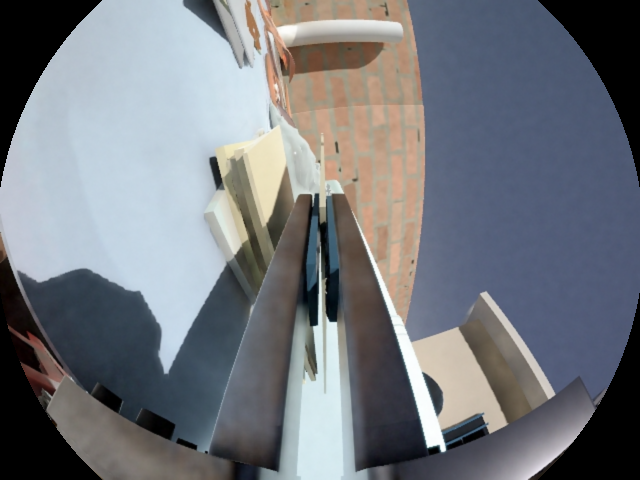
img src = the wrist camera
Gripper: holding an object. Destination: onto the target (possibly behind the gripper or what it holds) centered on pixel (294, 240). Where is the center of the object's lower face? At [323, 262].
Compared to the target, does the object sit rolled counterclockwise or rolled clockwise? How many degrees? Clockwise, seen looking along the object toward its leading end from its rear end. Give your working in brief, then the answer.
Across its leading end, its midline runs from [320, 149] to [324, 324]
Matched to the target, that would run from [320, 148] to [324, 326]
So it's rolled about 1° counterclockwise
Answer: counterclockwise, 1°
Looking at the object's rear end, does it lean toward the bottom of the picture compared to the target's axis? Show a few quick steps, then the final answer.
Leading end at [323, 262]
10 mm back along its center line: [334, 262]
If it were straight, that would be at [334, 260]
The difference has a component of 1.8 px toward the bottom of the picture
At about 1.15 px/mm, that's 1.8 / 1.15 = 1.6 mm
Its rear end leans asin(1.6 / 10) = 9° that way, so its leading end points toward the top of the picture
Answer: yes
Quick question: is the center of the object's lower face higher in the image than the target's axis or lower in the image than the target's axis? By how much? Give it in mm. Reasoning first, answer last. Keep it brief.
Leading end at [323, 262], target at [294, 240]
Gap along the axis ≈ 21.7 mm
Pushed straight on, it lands at [298, 266]
Its miss has a component of 26.4 px toward the bottom of the picture
Scale that way ≈ 1.14 px/mm
Offset = 26.4 / 1.14 = 23.2 mm
Answer: lower, 23.2 mm
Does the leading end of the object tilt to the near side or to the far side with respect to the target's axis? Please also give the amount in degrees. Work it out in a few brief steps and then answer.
If it were straight, the object would be seen about 90° from end-on
It's seen about 90° from end-on
Its rear end leans 90 - 90 = 0°
Answer: 0°
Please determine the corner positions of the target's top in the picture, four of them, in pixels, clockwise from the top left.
[246, 151], [279, 124], [307, 263], [318, 374]
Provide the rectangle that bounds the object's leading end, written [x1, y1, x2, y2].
[319, 132, 324, 393]
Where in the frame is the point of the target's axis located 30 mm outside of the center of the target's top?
[327, 235]
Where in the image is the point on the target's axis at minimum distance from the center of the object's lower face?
[318, 236]
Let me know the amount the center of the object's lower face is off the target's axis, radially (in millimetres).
23.7 mm
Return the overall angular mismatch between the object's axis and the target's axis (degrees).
9°
